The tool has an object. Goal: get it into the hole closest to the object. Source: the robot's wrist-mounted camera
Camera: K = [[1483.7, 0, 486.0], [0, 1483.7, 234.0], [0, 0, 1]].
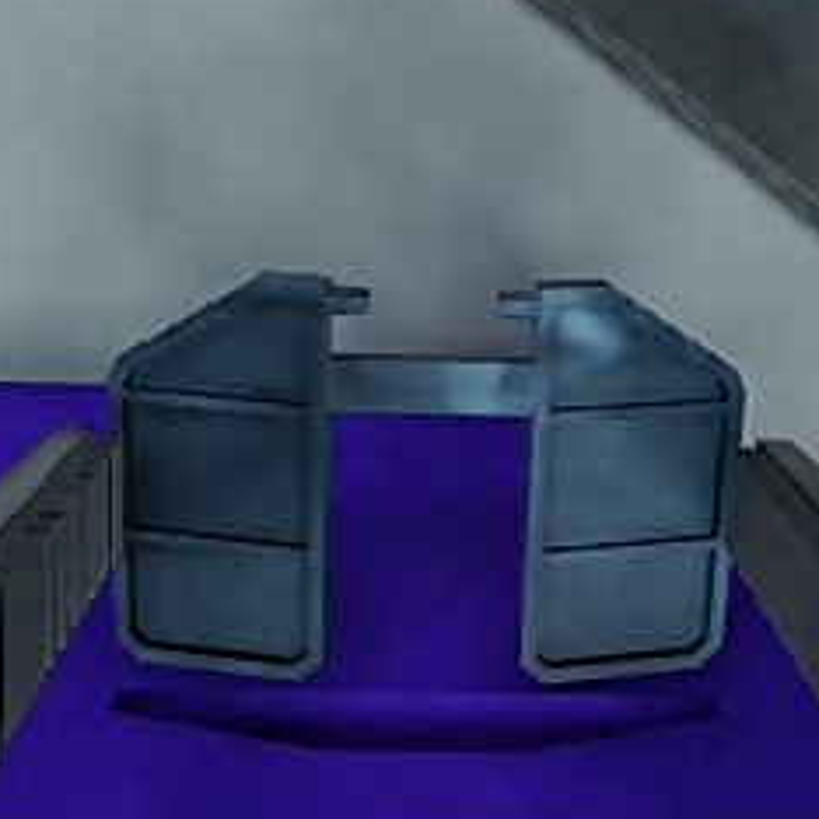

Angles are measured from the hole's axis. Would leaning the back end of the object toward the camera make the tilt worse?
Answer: No
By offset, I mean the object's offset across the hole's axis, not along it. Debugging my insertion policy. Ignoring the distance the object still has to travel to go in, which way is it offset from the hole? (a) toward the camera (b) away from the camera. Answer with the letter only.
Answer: b
